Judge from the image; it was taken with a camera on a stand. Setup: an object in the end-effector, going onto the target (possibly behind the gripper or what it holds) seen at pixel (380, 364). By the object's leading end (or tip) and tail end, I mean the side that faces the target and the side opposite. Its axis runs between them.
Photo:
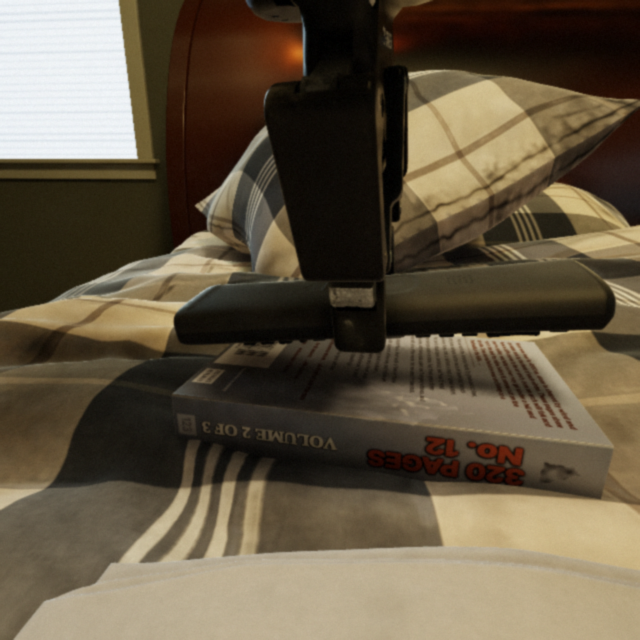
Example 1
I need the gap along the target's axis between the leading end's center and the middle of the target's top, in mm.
21.3
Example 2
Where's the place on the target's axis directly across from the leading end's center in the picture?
x=382, y=324
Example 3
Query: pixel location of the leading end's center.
x=384, y=326
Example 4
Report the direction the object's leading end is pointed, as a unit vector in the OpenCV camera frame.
[0.14, 0.92, 0.37]
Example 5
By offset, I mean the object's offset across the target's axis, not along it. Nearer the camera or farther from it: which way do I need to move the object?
Farther from it.
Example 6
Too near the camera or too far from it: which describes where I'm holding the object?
Too near the camera.
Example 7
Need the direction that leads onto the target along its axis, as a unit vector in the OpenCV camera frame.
[-0.01, 0.95, 0.31]
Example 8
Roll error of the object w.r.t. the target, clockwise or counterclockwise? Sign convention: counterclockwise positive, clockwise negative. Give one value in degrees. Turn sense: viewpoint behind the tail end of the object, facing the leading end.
0
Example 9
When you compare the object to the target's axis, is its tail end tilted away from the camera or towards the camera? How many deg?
5° towards
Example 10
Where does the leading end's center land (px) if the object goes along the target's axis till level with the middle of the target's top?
x=382, y=366
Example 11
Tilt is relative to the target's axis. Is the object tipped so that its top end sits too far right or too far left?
left
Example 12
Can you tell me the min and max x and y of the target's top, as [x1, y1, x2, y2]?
[170, 321, 617, 447]
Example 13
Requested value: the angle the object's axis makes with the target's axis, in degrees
9
